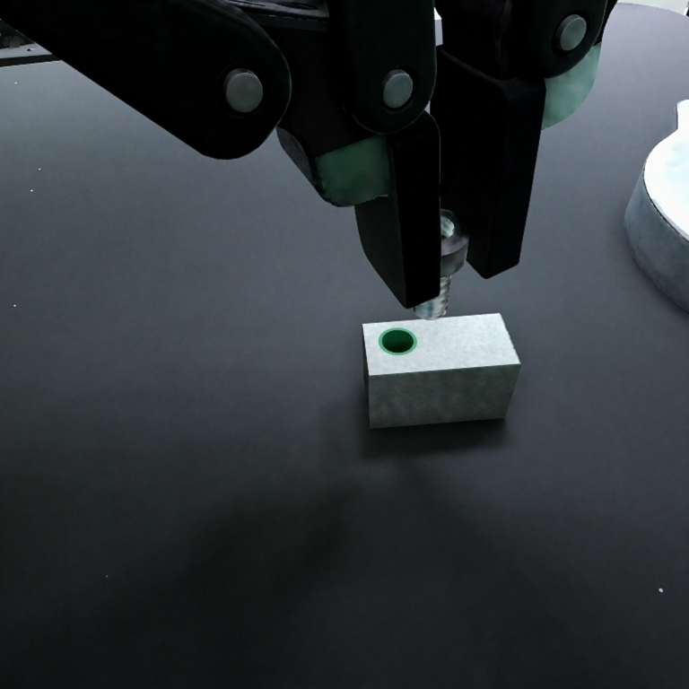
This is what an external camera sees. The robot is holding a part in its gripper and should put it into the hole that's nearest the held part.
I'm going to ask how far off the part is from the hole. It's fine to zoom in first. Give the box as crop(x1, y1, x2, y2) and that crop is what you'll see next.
crop(360, 290, 500, 430)
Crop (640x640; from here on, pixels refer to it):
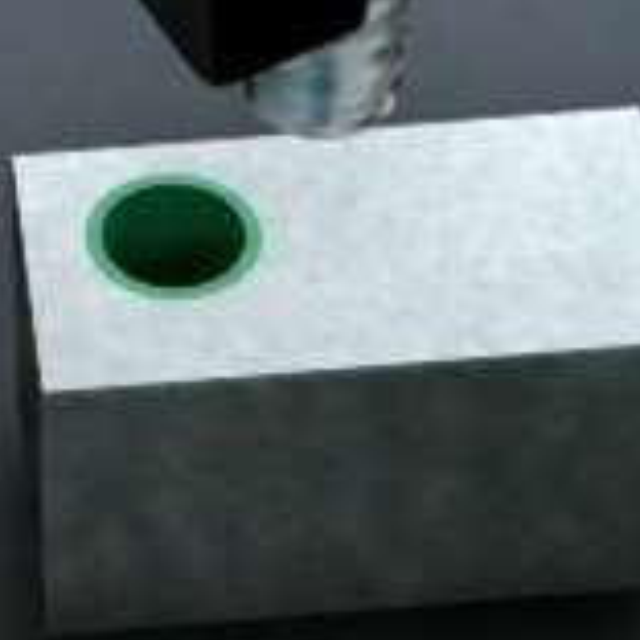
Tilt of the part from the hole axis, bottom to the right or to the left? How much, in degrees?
1° right
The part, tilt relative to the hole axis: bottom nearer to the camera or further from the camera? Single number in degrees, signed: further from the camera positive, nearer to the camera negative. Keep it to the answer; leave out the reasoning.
9
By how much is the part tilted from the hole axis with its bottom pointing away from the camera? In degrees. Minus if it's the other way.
9
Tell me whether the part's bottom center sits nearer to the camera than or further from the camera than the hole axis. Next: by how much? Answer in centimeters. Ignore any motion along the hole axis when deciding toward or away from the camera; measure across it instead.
0.58 cm nearer
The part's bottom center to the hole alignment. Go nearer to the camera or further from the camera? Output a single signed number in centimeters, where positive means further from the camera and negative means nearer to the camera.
0.58
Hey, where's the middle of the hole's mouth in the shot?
[173, 234]
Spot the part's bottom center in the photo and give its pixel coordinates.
[321, 78]
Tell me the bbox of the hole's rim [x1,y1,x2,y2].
[99, 183, 247, 288]
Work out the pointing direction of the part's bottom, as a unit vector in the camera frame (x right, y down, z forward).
[0.09, 0.57, 0.82]
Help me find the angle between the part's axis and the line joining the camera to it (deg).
39
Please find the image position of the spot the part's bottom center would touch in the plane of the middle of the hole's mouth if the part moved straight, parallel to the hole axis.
[297, 317]
